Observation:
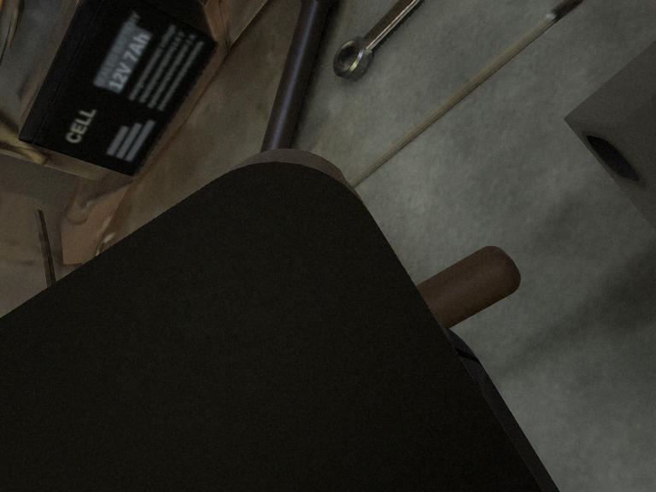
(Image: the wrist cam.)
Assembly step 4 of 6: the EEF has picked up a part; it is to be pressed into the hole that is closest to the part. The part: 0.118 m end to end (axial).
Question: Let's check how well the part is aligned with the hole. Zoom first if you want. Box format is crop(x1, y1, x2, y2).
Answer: crop(296, 30, 656, 390)
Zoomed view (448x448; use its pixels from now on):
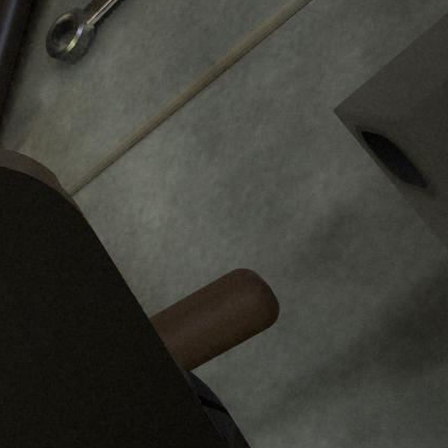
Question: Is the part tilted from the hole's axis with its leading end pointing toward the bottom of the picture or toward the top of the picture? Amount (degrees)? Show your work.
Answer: Leading end at [269, 287]
10 mm back along its center line: [219, 315]
If it were straight, that would be at [225, 323]
The difference has a component of 9.4 px toward the top of the picture
At about 5.63 px/mm, that's 9.4 / 5.63 = 1.7 mm
Its tail end leans asin(1.7 / 10) = 10° that way, so its leading end points toward the bottom of the picture
Answer: Down, 10°
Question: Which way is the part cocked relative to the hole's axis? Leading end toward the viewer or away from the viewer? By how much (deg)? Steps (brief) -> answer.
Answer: If it were straight, the part would be seen about 90° from end-on
It's seen about 86° from end-on
Its tail end leans 90 - 86 = 4° toward the viewer, so its leading end points away from the viewer
Answer: Away, 4°
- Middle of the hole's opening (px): [393, 159]
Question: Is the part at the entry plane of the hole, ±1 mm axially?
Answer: No
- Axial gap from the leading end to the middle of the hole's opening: 29.4 mm
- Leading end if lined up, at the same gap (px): [254, 271]
